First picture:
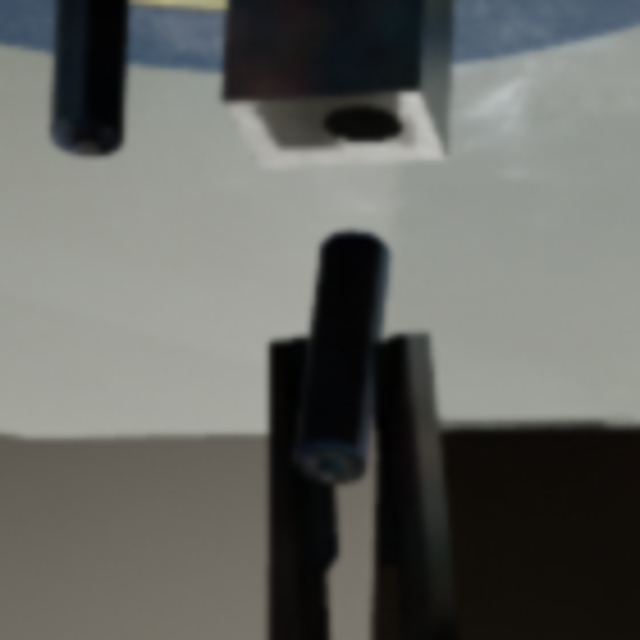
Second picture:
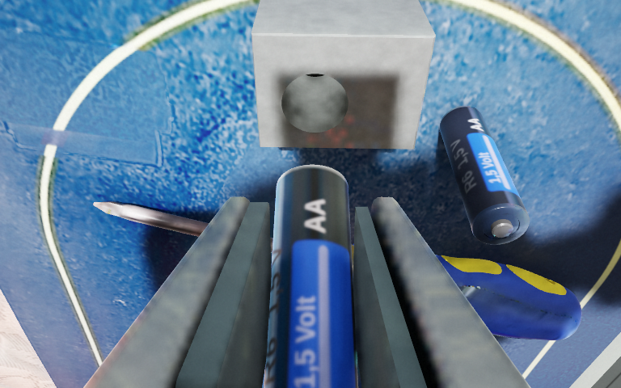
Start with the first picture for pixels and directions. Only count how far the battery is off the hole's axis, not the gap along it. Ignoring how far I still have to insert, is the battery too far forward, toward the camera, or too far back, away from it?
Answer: It's too far forward.

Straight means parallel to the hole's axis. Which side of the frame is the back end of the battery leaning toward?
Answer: Left

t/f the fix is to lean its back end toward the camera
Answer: false
